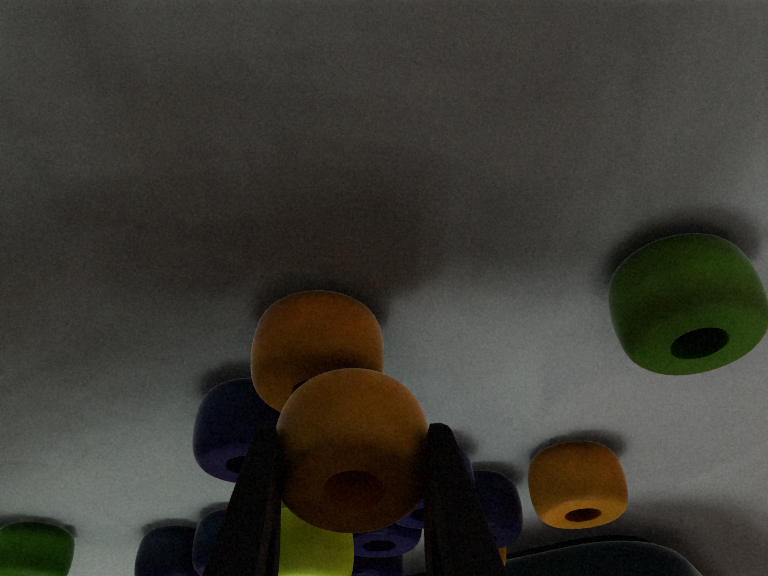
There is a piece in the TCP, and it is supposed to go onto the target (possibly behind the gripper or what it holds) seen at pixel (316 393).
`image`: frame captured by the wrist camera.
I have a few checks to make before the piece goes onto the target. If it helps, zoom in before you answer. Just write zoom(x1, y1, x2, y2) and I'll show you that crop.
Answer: zoom(160, 210, 510, 560)
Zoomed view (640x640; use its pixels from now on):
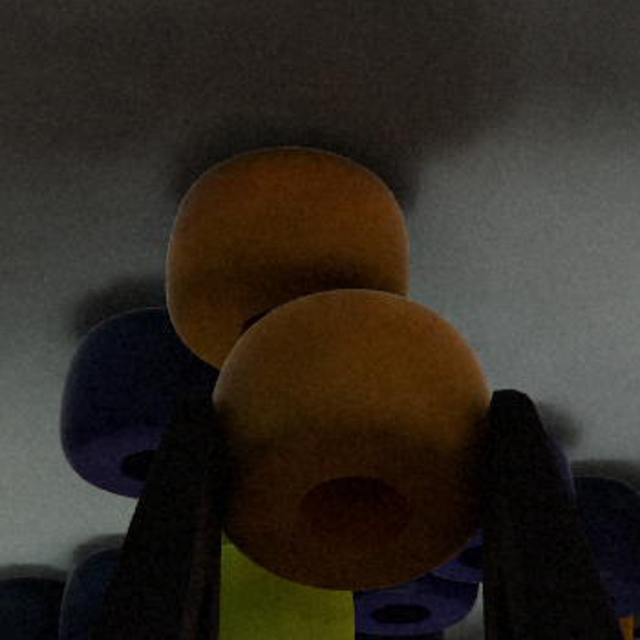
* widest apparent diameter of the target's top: 219 px
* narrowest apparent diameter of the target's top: 111 px
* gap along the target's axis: 8.6 mm
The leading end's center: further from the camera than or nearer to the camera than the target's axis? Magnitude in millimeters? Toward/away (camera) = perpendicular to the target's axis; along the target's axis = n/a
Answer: 7.2 mm nearer
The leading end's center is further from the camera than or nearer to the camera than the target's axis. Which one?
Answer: nearer
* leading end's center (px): (351, 372)
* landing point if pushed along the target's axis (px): (351, 303)
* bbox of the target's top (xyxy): [176, 275, 395, 387]
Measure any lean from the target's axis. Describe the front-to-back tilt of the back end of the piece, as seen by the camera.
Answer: Leaning toward the camera
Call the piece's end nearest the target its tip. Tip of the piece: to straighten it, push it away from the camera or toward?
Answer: Toward
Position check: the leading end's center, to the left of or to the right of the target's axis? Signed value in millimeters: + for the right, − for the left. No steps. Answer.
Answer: 7.2
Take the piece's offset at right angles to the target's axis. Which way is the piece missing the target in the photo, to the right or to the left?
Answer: It's missing it to the right.
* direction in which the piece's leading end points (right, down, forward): [-0.05, -0.56, 0.82]
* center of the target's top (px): (286, 335)
